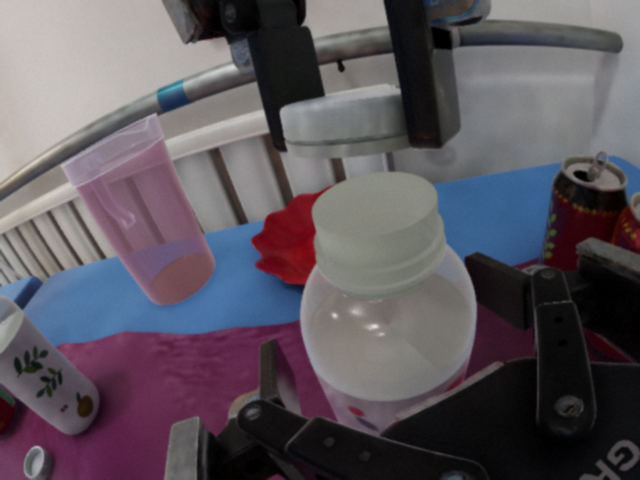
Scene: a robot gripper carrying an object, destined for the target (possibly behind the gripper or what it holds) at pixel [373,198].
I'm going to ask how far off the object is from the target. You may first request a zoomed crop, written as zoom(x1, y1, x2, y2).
zoom(230, 60, 510, 340)
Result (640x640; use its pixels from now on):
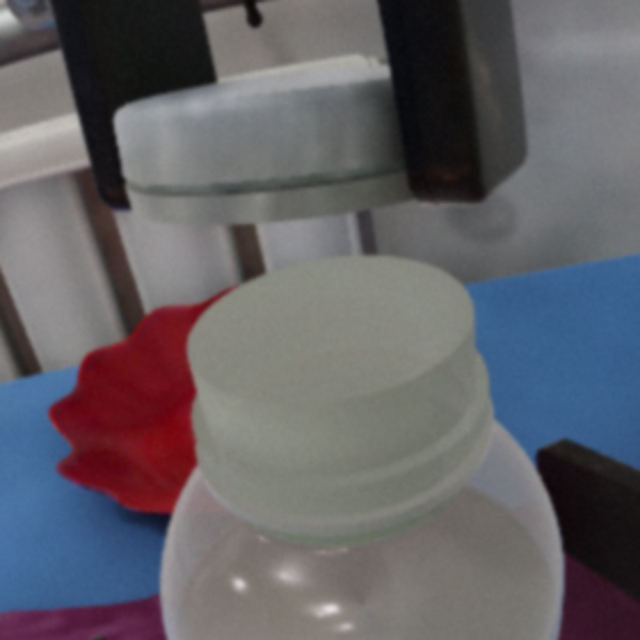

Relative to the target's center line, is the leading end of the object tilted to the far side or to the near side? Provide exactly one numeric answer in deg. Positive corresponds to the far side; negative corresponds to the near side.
-6.3

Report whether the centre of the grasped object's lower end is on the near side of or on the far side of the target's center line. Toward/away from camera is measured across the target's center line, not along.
Far side

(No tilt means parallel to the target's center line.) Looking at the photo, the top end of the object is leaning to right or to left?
right

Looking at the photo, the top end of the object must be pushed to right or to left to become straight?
left
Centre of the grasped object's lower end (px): [296, 179]
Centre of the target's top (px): [327, 317]
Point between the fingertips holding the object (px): [306, 195]
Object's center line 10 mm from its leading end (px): [285, 96]
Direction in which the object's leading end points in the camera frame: [0.16, 0.87, 0.47]
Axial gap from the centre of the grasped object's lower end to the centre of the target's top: 15.8 mm
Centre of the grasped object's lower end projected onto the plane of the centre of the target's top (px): [319, 296]
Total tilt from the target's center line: 7.5 degrees
